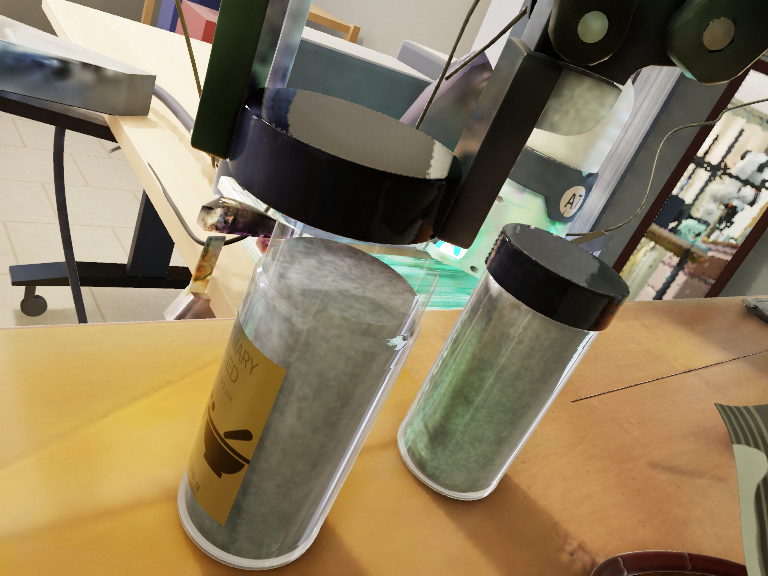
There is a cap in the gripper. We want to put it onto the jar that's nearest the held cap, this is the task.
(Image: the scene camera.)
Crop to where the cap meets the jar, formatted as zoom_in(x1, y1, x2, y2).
zoom_in(90, 80, 510, 500)
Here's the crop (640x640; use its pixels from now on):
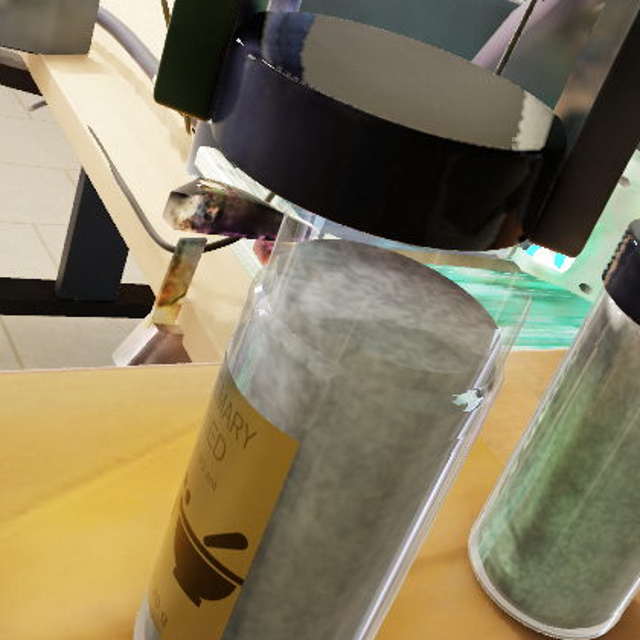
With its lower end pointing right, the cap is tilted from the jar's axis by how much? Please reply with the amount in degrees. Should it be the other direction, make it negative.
3
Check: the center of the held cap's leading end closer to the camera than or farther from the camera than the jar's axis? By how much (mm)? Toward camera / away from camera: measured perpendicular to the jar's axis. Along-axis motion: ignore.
8.9 mm closer
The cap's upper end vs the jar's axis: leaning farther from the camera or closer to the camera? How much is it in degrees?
2° closer
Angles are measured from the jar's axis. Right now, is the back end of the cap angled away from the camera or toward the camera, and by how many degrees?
Toward the camera, 2 degrees
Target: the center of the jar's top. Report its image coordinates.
(392, 300)
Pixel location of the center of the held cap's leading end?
(379, 167)
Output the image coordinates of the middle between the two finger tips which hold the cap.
(377, 165)
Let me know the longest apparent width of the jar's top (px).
239
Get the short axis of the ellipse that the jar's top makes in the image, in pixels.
104
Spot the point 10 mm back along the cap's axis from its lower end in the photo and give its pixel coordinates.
(402, 97)
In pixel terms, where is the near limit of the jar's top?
(374, 356)
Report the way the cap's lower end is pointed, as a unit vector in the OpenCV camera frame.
[-0.32, 0.83, 0.46]
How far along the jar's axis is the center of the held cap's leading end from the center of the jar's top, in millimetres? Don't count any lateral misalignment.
21.8 mm
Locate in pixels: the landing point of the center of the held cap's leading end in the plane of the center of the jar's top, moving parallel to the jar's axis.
(327, 303)
